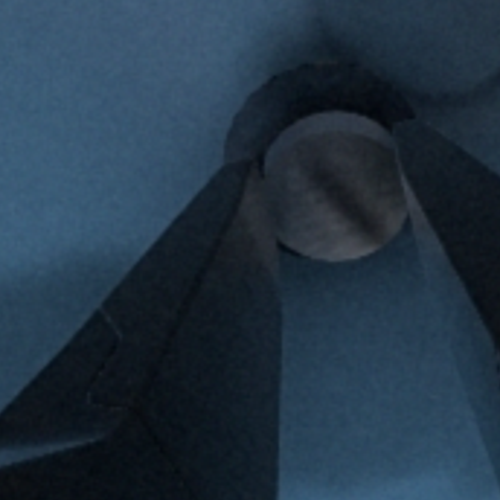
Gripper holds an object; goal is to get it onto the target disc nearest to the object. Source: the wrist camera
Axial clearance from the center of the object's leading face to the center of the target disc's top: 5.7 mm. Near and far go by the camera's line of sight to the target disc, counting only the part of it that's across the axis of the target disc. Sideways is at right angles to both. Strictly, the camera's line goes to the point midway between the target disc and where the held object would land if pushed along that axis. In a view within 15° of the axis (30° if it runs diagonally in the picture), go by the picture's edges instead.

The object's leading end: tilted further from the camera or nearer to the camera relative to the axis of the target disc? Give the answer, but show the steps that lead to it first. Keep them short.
Leading end at (335, 177)
10 mm back along its center line: (336, 215)
If it were straight, that would be at (347, 203)
The difference has a component of 7.1 px further from the camera
At about 7.19 px/mm, that's 7.1 / 7.19 = 1.0 mm
Its back end leans asin(1.0 / 10) = 6° that way, so its leading end points nearer to the camera
Final answer: Nearer
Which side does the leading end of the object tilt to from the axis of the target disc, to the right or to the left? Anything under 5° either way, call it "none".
Right
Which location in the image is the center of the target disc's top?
(326, 164)
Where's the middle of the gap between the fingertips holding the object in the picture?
(322, 176)
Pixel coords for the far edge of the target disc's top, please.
(365, 248)
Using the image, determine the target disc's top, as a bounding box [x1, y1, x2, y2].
[223, 64, 425, 257]
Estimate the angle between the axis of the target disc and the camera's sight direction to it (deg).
20°
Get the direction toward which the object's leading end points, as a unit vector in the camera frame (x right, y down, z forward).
[-0.06, -0.52, 0.85]
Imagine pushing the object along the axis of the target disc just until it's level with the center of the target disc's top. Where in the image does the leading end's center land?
(328, 164)
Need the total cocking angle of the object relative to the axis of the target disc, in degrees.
12°
